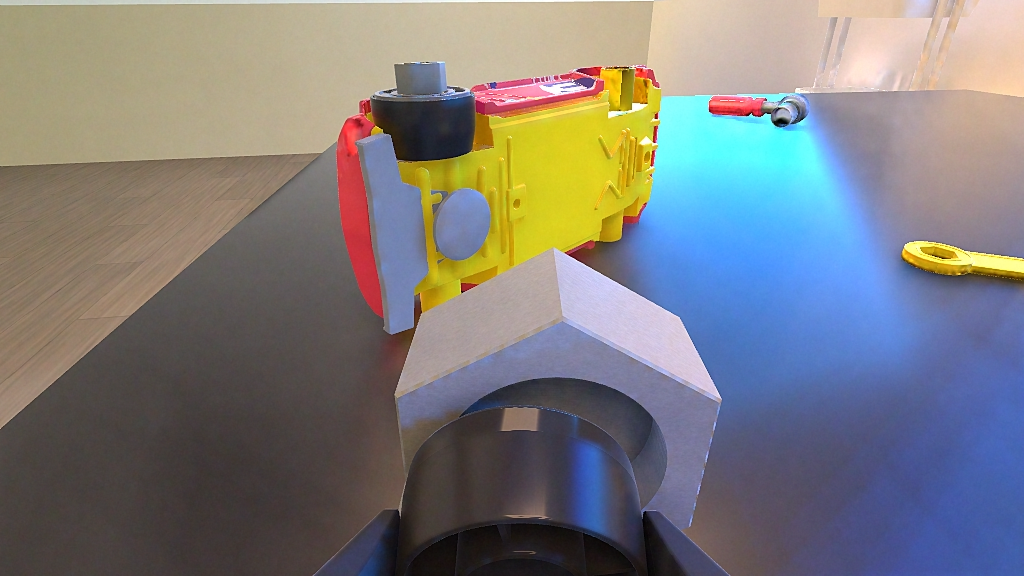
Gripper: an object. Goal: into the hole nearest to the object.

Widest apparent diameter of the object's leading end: 222 px
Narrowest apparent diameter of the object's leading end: 145 px
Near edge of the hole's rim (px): (552, 377)
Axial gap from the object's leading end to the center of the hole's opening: 4.2 mm
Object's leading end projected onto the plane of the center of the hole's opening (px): (520, 467)
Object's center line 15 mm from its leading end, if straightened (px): (520, 547)

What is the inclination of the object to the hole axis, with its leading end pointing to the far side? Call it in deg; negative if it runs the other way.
-4.4

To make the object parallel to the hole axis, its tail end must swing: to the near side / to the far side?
Near side
